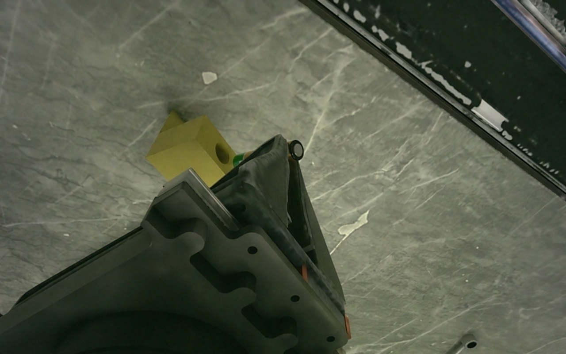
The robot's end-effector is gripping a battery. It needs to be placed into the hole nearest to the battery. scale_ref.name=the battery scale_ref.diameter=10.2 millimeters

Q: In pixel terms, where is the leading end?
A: [237, 163]

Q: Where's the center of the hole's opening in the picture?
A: [222, 153]

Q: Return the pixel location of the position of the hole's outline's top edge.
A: [218, 142]

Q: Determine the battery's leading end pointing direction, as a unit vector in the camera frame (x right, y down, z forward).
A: [-0.74, 0.12, 0.66]

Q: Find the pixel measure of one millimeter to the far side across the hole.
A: 0.9

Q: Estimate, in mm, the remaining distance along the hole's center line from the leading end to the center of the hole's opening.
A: 7.7 mm

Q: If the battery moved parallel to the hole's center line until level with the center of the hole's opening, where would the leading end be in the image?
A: [226, 167]

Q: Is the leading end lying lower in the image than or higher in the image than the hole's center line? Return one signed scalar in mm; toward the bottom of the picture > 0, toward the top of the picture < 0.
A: 8.3

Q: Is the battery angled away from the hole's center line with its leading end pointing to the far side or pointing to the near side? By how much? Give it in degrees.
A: 19 degrees to the far side

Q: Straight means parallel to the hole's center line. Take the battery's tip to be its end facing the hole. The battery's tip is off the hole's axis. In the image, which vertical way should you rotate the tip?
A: Down
